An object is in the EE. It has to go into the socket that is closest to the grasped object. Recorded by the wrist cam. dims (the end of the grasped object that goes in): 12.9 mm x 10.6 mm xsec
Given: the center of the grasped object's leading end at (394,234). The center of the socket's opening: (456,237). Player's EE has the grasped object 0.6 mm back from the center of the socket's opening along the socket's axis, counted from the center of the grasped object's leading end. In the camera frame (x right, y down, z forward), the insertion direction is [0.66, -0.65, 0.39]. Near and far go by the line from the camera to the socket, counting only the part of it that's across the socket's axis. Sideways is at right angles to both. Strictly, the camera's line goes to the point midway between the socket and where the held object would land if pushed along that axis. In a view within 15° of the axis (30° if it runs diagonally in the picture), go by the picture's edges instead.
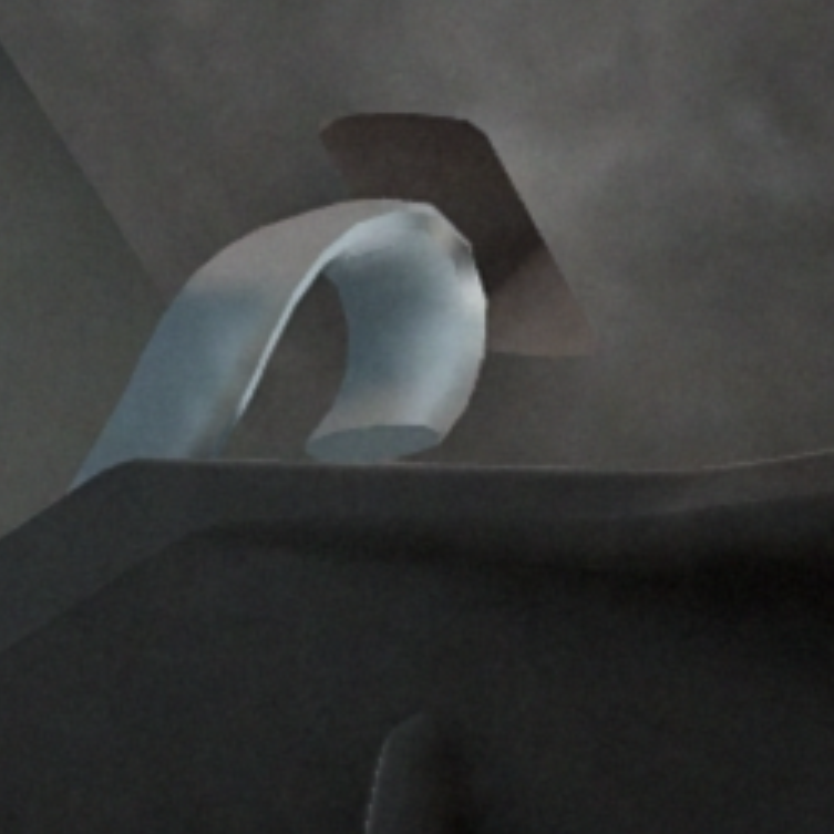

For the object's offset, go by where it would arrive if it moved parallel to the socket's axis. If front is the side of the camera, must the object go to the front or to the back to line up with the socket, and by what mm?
To the front, 3 mm.
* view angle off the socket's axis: 60°
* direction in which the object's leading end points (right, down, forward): [0.46, -0.78, 0.41]

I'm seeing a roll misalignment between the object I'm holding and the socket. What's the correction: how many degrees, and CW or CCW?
8° CW

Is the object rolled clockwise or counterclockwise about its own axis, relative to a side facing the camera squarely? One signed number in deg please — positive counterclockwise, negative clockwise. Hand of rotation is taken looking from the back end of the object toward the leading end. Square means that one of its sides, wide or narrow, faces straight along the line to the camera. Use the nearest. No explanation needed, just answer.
-28
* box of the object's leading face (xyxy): [300, 177, 492, 285]
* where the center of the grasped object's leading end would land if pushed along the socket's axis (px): (402,226)

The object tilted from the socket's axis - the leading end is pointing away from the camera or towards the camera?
away

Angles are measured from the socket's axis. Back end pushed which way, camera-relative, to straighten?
Away from the camera.

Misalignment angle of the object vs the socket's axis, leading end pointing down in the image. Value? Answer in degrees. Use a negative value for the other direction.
-13

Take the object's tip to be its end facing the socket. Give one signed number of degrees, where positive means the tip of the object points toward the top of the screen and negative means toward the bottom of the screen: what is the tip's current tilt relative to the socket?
13
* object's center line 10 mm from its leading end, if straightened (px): (265,360)
